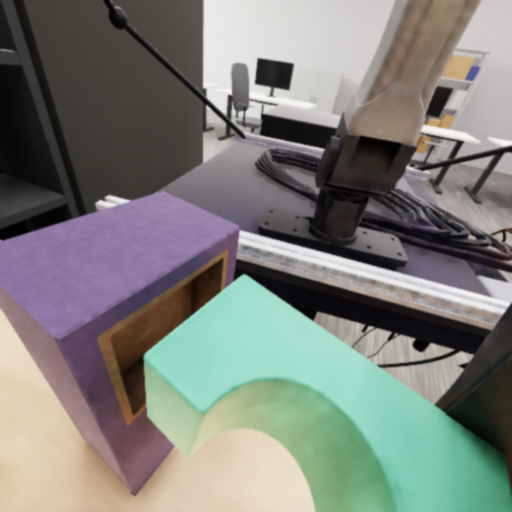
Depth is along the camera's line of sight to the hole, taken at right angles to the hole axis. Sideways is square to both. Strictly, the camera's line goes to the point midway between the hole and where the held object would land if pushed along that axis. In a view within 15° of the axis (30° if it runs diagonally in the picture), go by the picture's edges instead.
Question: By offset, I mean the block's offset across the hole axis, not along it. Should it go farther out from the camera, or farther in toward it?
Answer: Farther out from the camera, 5 mm.
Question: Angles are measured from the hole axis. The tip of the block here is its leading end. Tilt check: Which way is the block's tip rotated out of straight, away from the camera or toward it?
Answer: The tip is rotated 6° toward the camera.
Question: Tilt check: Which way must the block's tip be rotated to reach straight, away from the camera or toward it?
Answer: The tip must be rotated 6° away from the camera.
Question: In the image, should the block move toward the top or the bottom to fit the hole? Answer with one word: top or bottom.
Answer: bottom
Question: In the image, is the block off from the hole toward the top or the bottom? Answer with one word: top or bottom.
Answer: top
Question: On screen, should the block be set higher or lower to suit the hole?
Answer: lower
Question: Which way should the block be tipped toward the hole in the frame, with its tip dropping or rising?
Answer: dropping
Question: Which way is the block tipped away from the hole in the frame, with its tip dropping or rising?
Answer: rising
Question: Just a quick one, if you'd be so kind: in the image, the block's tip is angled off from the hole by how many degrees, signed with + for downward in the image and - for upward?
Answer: -5°
